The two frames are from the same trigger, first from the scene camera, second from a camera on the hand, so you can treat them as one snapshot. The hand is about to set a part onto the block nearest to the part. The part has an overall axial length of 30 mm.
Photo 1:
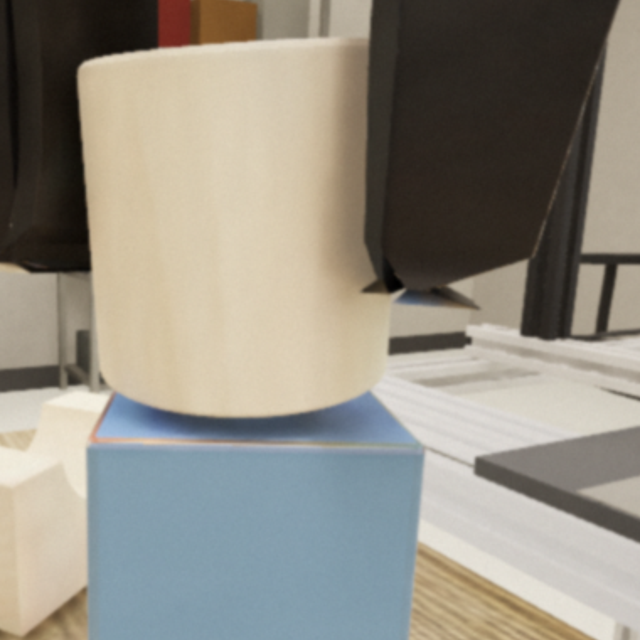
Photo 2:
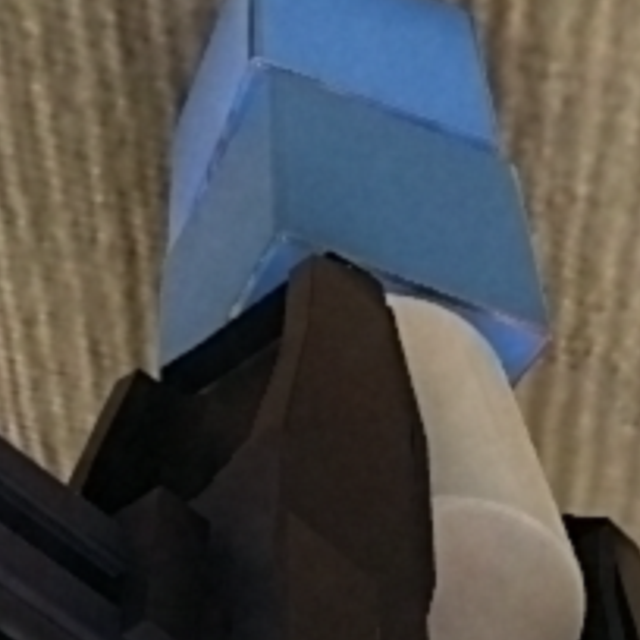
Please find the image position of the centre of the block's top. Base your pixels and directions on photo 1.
(245, 398)

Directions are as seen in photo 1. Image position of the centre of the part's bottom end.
(240, 362)

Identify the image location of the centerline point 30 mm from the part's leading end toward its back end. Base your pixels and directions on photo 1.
(236, 53)

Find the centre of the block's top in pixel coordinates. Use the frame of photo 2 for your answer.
(350, 392)

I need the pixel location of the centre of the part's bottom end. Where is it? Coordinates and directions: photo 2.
(359, 420)

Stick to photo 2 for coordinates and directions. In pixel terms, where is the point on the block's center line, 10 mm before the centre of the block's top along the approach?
(355, 463)

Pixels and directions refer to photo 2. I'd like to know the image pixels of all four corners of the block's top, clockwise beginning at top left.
(278, 228), (557, 335), (413, 534), (147, 447)

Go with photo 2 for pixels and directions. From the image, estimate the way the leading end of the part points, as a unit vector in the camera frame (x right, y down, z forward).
[-0.20, -0.51, 0.84]

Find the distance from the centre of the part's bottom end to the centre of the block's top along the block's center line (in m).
0.0040 m

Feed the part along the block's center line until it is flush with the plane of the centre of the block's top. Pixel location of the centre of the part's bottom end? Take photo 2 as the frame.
(357, 392)

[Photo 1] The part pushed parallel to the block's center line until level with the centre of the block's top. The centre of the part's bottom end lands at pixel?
(239, 399)

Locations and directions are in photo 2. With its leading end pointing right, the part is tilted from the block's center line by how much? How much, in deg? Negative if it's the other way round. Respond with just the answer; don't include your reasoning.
-6

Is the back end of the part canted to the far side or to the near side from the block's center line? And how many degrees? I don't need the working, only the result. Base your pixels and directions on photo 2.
Near side, 5 degrees

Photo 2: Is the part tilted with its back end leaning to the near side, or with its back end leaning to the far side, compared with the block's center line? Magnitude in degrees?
Near side, 5 degrees

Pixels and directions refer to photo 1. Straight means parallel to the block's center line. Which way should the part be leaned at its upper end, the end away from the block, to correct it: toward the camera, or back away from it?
Back away from it

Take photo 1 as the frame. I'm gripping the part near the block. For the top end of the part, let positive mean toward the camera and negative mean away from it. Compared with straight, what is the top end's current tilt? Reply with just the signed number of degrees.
8
